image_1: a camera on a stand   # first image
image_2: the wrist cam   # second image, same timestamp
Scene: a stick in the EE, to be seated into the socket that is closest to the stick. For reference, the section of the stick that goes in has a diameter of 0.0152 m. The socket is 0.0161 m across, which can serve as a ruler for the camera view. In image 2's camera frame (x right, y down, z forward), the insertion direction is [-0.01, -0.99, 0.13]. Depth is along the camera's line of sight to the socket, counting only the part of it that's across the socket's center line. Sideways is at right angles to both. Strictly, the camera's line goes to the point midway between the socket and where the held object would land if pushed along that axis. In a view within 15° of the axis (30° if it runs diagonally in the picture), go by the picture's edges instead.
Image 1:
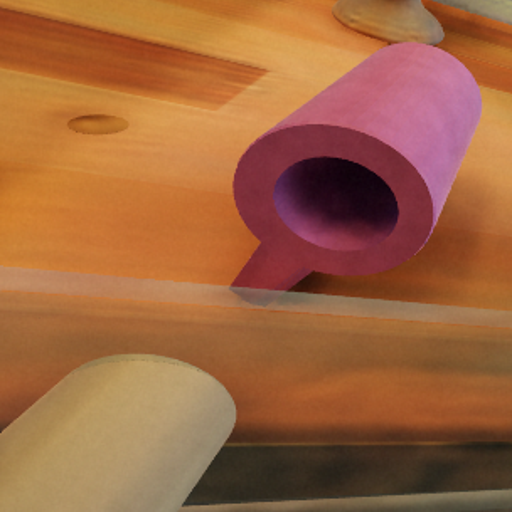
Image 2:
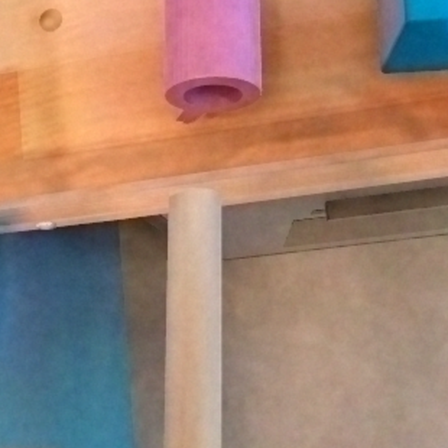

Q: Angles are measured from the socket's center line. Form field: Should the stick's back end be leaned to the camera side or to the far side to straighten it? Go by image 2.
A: The back end should be leaned 3° to the far side.
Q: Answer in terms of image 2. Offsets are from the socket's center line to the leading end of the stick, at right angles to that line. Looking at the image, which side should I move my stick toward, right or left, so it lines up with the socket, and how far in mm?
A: Right, 5.2 mm
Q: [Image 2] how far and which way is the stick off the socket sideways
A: 5.2 mm left
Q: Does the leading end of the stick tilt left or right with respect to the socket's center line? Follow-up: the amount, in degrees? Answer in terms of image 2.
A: Right, 1°
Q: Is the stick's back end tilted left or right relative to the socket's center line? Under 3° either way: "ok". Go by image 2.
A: ok
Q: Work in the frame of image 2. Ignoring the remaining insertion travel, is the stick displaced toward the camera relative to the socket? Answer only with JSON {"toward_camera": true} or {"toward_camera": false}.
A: {"toward_camera": false}
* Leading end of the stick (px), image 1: (154, 405)
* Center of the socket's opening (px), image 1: (337, 206)
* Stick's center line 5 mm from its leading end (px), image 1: (111, 453)
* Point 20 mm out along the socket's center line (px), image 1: (256, 310)
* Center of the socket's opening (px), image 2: (212, 96)
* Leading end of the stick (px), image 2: (195, 193)
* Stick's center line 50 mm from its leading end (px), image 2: (192, 374)
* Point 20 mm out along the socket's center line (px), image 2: (213, 168)
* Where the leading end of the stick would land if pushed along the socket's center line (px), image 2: (194, 110)
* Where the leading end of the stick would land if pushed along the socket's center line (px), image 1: (282, 253)
